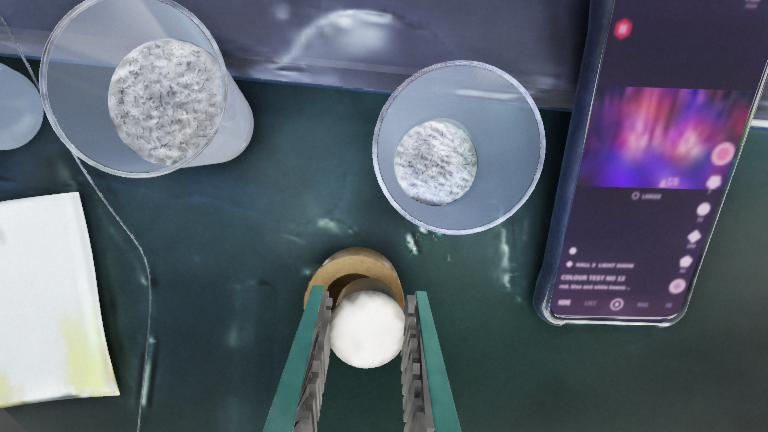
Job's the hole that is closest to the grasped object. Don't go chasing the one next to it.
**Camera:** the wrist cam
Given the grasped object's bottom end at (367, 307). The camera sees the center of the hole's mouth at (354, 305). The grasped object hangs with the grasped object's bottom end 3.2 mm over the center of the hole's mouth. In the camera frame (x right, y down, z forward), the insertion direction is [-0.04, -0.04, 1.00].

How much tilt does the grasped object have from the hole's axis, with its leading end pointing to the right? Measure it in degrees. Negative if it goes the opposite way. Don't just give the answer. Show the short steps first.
Leading end at (367, 307)
20 mm back along its center line: (367, 328)
If it were straight, that would be at (366, 326)
The difference has a component of 1.3 px to the right
At about 2.63 px/mm, that's 1.3 / 2.63 = 0.5 mm
Its rear end leans asin(0.5 / 20) = 1° that way, so its leading end points to the left
Final answer: -1
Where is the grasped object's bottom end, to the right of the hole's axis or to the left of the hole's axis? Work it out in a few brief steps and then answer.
Leading end at (367, 307), hole at (354, 305)
Gap along the axis ≈ 3.2 mm
Pushed straight in, it lands at (367, 304)
Its miss has a component of 13.4 px to the right
Scale that way ≈ 2.17 px/mm
Offset = 13.4 / 2.17 = 6.2 mm
Final answer: Right
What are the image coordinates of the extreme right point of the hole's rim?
(386, 308)
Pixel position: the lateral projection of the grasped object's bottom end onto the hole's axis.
(353, 307)
